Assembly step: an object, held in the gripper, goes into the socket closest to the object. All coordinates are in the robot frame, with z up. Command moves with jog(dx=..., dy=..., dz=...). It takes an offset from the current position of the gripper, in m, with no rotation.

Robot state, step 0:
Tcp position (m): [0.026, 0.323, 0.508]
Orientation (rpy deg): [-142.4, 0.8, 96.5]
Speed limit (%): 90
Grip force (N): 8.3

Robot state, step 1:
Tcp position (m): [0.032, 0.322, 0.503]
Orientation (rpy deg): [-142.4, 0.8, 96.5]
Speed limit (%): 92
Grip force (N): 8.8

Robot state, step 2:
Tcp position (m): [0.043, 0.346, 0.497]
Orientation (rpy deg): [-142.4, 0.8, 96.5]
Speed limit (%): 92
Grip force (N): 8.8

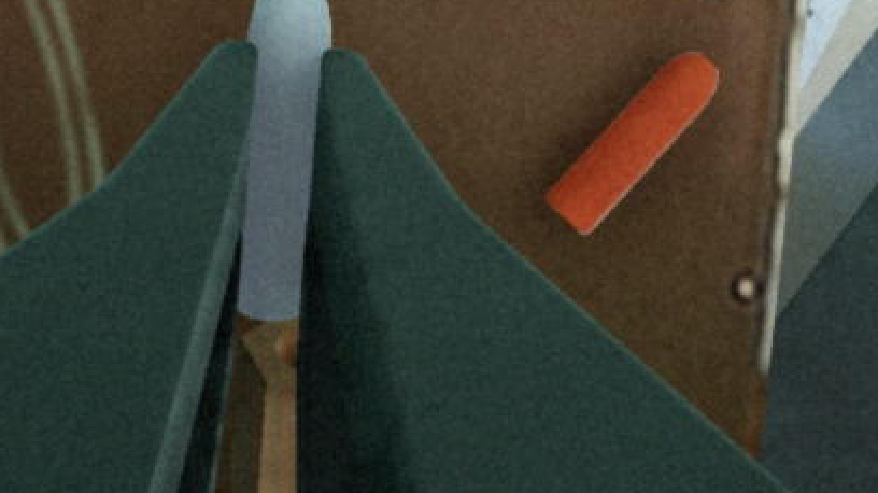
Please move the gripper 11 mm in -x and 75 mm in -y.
jog(dx=-0.011, dy=-0.075, dz=0.000)
